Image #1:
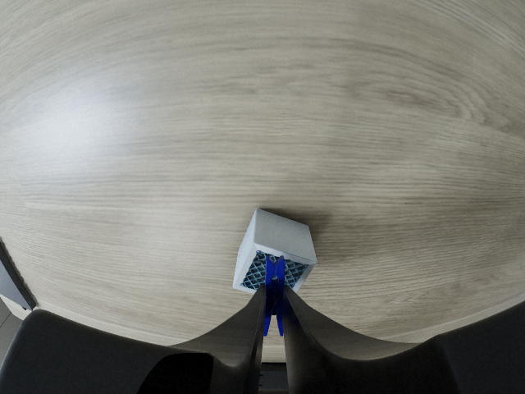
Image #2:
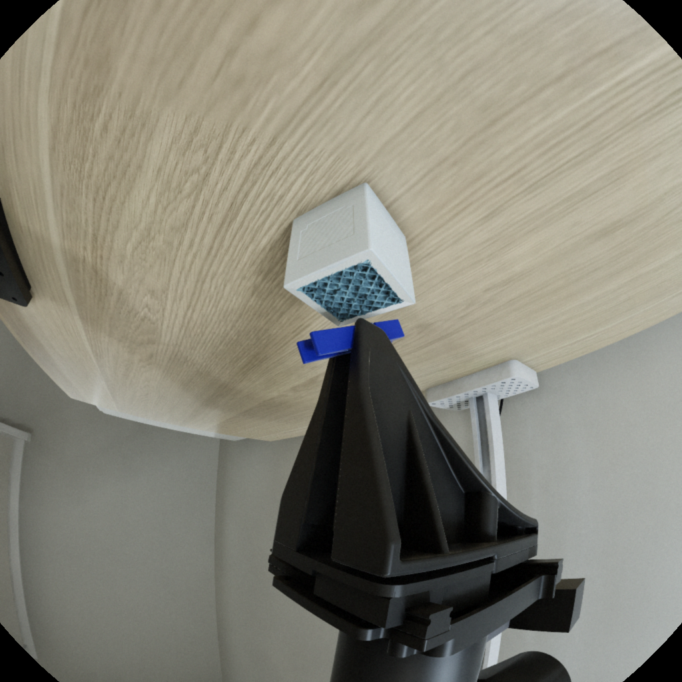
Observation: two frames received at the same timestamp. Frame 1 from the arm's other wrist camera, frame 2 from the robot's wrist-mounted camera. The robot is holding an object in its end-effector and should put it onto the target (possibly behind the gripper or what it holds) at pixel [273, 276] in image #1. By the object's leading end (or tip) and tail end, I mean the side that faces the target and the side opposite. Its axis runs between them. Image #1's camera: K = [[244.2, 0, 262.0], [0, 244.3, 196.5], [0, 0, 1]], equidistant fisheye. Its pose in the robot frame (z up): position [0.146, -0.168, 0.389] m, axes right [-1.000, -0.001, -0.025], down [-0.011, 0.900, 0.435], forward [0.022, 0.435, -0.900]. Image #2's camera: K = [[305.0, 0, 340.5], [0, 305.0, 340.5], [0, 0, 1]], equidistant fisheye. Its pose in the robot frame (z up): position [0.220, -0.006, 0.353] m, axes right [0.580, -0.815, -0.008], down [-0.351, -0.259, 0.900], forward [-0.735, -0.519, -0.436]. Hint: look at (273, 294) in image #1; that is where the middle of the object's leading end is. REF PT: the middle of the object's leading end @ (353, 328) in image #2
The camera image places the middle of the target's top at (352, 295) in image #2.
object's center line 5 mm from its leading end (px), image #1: (273, 298)
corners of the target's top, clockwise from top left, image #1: (252, 241), (318, 261), (289, 303), (231, 288)
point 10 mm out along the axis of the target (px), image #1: (273, 288)
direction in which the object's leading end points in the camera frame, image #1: [0.02, -0.02, 1.00]
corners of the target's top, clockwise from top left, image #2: (281, 286), (372, 247), (417, 303), (338, 327)
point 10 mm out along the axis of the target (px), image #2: (352, 316)
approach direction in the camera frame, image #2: [0.01, -0.90, 0.44]
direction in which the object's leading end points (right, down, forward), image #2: [-0.33, -0.93, 0.17]
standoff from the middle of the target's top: 0.015 m
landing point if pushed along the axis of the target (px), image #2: (352, 295)
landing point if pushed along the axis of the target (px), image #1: (273, 276)
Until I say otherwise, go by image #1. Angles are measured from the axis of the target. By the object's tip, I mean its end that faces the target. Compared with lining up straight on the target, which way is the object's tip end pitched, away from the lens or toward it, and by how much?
Away from the lens, 25°
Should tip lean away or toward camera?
toward
